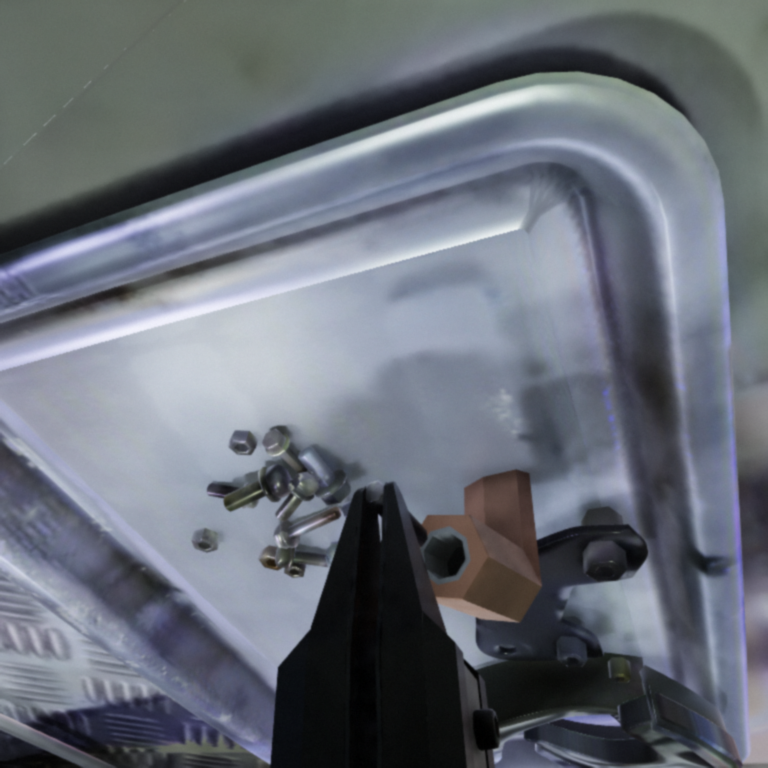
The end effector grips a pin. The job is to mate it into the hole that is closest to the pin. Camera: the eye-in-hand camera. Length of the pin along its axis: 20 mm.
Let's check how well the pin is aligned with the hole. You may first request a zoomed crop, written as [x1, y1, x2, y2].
[350, 490, 490, 630]
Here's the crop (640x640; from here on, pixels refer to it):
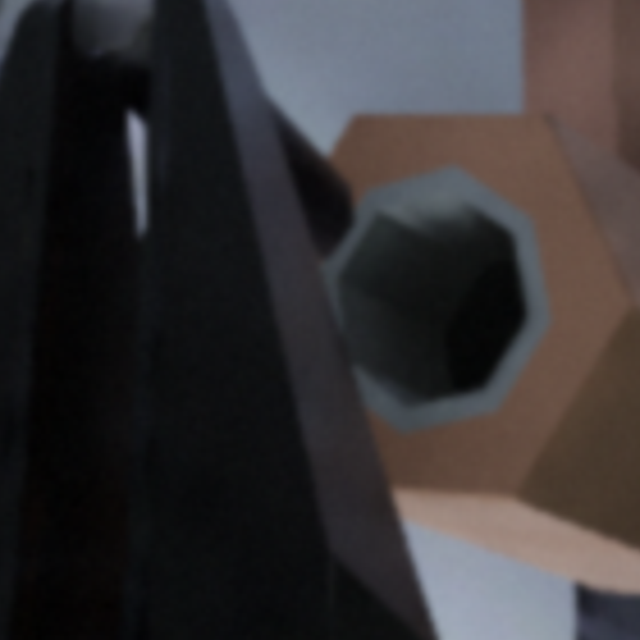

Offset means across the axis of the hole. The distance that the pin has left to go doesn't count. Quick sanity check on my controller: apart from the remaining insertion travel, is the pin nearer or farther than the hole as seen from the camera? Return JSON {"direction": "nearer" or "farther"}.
{"direction": "farther"}

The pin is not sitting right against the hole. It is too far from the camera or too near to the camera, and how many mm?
Too far from the camera, by 4 mm.

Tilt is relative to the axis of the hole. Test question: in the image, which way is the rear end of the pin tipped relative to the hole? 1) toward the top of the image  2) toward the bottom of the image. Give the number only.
1

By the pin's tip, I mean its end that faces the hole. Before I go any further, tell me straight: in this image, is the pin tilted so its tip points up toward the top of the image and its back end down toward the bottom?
No

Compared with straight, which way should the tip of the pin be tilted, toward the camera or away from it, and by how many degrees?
Away from the camera, 5°

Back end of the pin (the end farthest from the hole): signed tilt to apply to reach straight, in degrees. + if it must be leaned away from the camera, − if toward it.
-5°
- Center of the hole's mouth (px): [430, 297]
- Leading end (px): [310, 219]
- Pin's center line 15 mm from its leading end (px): [160, 62]
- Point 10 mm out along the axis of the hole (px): [331, 248]
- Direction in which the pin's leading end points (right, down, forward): [0.45, 0.60, 0.66]
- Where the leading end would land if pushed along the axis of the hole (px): [358, 243]
